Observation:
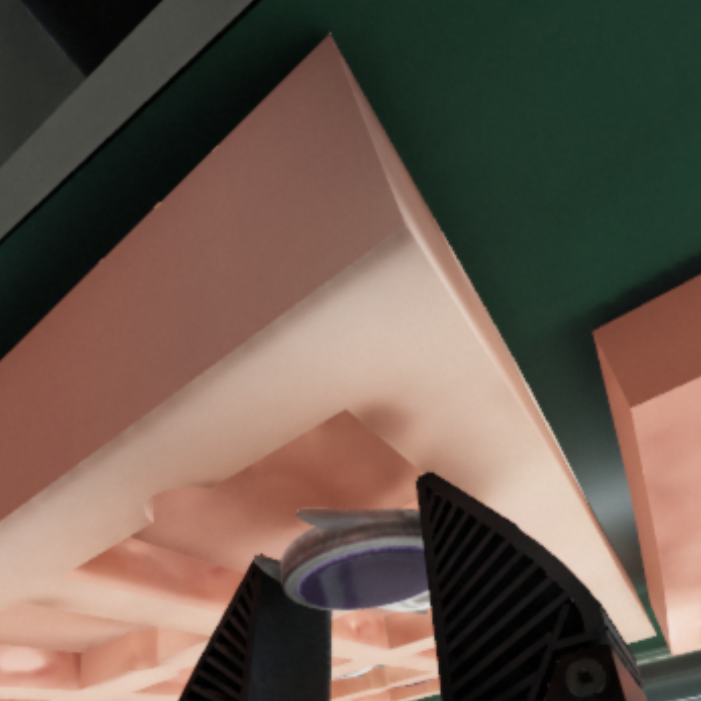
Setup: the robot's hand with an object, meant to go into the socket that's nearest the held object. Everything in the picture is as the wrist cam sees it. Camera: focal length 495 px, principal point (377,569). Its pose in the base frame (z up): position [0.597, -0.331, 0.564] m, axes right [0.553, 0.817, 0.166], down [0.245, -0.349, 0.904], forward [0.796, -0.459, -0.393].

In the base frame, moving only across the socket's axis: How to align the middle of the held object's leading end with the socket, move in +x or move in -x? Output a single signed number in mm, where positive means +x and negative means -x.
-9.3
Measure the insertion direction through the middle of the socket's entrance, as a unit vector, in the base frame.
[0.00, 0.00, -1.00]
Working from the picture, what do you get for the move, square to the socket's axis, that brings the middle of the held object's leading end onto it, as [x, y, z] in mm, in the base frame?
[-9.3, -17.5, 0.0]
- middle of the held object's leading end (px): (367,543)
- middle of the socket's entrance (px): (285,549)
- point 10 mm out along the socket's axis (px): (289,588)
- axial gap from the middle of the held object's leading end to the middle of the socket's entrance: 2.6 mm
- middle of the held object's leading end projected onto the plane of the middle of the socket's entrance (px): (366,533)
